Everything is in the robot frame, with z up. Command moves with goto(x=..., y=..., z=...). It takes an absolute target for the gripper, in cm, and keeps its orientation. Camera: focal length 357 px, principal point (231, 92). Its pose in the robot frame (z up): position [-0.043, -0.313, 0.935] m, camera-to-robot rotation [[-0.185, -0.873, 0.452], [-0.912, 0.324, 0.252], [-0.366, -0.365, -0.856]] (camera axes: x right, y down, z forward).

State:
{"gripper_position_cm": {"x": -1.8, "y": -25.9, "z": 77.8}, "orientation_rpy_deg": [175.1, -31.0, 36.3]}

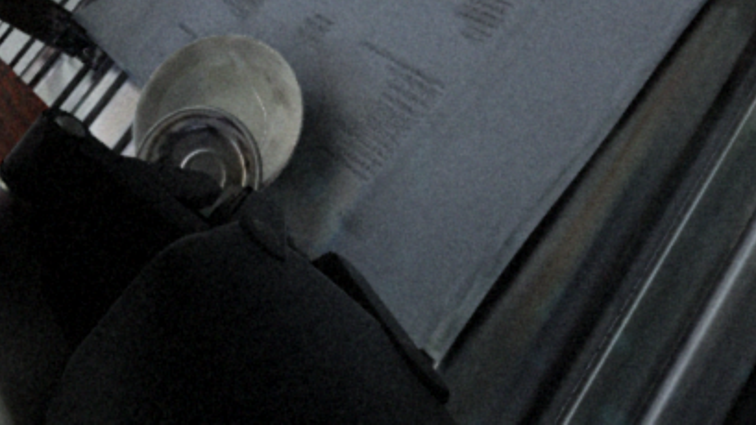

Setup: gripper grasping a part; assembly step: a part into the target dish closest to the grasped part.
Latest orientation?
[175.1, -31.0, 36.3]
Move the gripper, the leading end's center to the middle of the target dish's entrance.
goto(x=1.5, y=-26.6, z=77.4)
